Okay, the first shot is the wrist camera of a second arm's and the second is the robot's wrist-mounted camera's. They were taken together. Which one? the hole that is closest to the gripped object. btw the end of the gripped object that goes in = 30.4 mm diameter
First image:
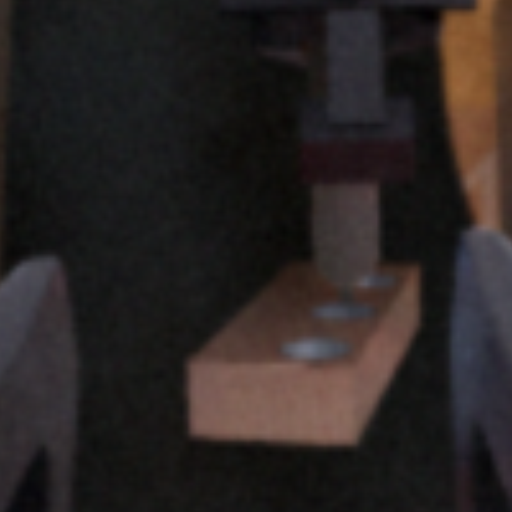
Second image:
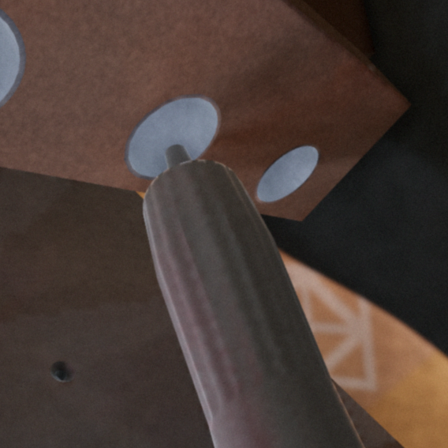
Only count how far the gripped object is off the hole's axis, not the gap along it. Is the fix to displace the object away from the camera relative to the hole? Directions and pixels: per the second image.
Yes
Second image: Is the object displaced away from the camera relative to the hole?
No
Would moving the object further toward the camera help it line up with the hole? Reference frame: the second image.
No
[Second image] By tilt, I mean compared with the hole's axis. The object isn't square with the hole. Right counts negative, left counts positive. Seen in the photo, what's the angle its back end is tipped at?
11°
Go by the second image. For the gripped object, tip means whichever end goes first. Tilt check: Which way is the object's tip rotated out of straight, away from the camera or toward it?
The tip is rotated 16° away from the camera.
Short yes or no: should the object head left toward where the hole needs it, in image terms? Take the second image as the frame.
No
